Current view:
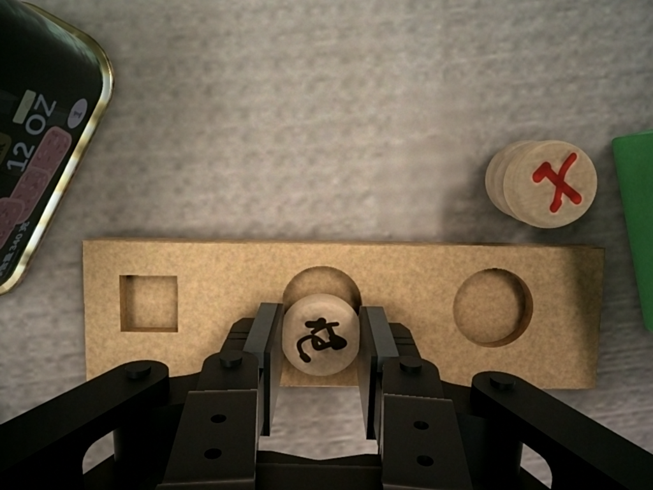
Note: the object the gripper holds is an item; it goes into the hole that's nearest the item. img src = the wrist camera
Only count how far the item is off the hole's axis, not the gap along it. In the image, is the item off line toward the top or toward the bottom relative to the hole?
Toward the bottom
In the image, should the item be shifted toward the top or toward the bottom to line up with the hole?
Toward the top
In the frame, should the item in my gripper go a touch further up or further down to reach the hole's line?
up
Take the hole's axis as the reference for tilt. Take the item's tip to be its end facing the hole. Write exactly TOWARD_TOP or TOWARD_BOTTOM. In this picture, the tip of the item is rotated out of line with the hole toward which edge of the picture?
TOWARD_TOP
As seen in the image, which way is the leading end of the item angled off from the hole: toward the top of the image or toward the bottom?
top
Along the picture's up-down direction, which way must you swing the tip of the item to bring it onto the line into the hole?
Downward
